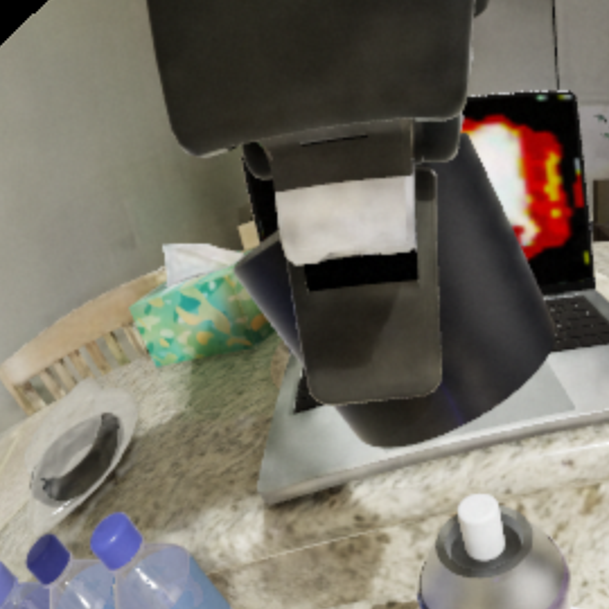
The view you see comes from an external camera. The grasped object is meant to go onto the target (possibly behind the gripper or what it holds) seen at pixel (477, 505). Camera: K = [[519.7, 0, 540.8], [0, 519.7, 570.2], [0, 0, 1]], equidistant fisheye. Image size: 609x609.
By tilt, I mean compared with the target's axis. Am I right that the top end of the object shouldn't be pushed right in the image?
No
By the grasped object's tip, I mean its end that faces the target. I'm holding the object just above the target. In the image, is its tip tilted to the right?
Yes
